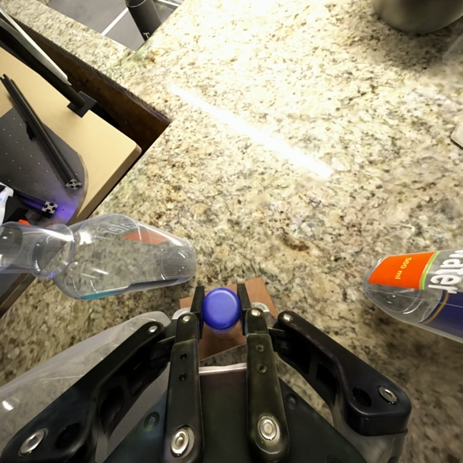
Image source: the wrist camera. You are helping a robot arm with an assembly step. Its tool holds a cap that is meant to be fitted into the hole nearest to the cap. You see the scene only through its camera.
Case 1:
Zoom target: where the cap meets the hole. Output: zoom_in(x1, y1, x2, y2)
zoom_in(160, 260, 260, 360)
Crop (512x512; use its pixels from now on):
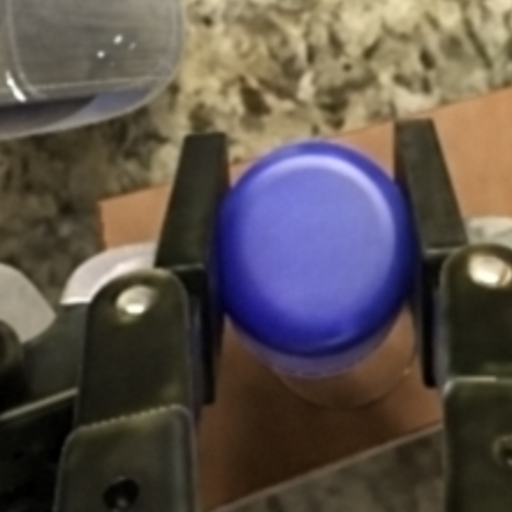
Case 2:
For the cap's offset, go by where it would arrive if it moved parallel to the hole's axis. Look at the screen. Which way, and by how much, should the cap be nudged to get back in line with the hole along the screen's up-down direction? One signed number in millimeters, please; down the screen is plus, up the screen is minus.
-0.8 mm
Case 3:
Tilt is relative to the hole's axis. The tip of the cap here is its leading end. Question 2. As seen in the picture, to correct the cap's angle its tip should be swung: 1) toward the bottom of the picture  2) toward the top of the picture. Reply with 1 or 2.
1
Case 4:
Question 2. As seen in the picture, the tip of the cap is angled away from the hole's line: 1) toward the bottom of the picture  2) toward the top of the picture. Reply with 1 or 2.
2
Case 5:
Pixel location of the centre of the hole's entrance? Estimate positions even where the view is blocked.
(341, 309)
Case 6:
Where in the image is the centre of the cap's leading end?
(315, 269)
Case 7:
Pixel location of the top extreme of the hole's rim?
(342, 222)
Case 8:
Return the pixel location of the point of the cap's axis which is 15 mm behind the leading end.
(314, 248)
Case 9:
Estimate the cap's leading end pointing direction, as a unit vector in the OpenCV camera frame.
[-0.04, 0.60, 0.80]
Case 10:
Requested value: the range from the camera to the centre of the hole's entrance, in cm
19.2 cm
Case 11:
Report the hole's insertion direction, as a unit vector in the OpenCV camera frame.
[-0.09, 0.64, 0.76]
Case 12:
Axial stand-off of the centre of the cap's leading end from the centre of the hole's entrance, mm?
Unclear from nearly end-on: about 23 to 43 mm. A look from the side would help.
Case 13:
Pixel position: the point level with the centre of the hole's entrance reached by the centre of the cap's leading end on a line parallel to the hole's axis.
(308, 313)
